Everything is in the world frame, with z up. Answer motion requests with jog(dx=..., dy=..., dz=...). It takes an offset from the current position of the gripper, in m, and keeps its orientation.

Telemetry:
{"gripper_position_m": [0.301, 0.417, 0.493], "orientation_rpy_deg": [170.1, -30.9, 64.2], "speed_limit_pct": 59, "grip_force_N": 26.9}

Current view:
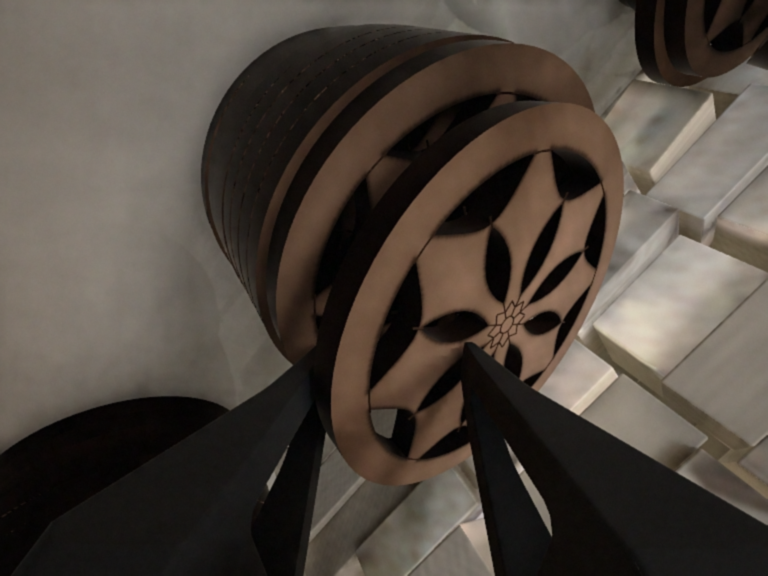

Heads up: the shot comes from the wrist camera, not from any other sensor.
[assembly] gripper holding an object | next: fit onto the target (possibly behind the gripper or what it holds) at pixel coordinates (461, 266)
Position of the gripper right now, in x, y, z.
[0.301, 0.417, 0.493]
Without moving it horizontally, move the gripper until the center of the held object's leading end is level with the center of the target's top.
jog(dx=0.000, dy=0.000, dz=-0.014)
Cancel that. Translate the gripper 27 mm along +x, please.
jog(dx=0.027, dy=0.000, dz=0.000)
